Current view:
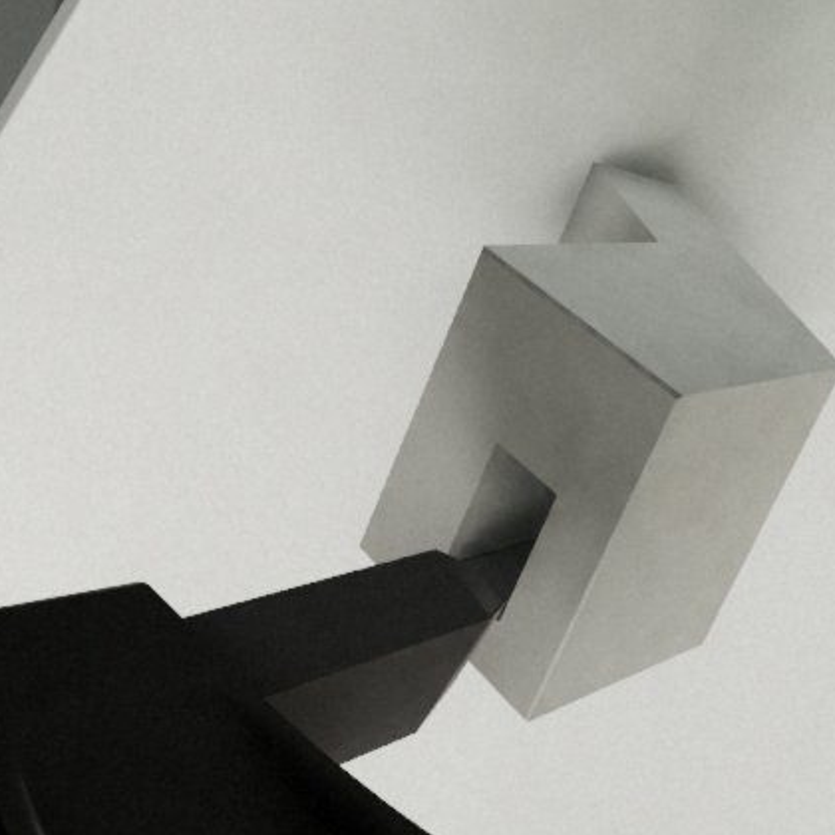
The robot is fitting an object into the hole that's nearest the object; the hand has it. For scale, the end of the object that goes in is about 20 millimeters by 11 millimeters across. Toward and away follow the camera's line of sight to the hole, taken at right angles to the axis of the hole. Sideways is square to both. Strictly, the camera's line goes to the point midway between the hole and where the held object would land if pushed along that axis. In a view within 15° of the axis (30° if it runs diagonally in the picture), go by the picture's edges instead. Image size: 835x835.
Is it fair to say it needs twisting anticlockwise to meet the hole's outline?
Yes
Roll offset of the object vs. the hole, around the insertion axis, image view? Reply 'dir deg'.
cw 8
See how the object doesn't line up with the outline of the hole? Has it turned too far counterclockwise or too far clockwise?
clockwise
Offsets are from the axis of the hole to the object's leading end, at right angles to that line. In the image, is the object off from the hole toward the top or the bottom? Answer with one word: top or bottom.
bottom
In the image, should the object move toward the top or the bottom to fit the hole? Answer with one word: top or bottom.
top
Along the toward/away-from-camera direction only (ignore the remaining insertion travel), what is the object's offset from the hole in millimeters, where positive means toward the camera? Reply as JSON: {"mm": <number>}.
{"mm": 4.2}
